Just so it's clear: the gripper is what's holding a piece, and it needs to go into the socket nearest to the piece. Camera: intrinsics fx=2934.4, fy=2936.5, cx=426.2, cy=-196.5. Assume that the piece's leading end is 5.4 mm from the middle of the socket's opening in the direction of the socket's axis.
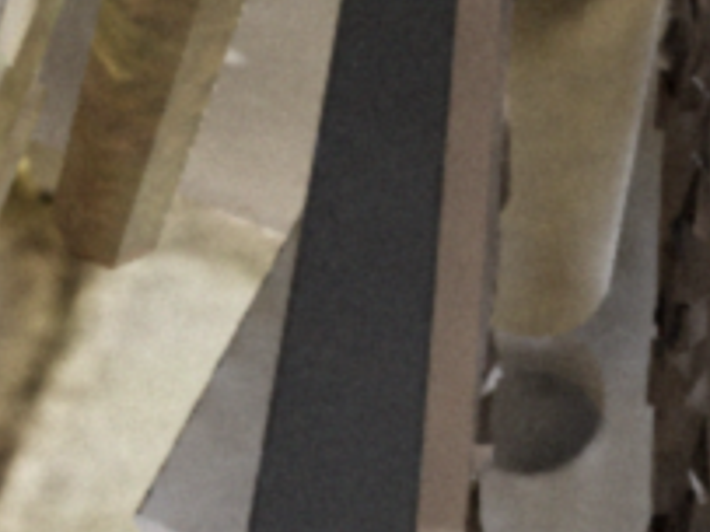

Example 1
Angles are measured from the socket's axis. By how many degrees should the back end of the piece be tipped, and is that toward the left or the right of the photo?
6°, toward the left.

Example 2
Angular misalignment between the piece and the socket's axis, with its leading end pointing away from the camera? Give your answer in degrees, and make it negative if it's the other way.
-6

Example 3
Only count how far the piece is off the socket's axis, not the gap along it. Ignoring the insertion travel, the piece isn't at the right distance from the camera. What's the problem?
It's too far from the camera.

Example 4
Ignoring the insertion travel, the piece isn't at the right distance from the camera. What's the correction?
Bring it closer to the camera.
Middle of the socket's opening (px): [525, 395]
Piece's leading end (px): [533, 273]
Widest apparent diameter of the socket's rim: 160 px
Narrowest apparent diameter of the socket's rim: 154 px
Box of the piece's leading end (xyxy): [457, 206, 608, 342]
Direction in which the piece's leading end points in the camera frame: [-0.04, 0.59, 0.81]
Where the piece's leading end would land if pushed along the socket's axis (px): [535, 300]
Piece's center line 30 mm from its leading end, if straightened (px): [518, 92]
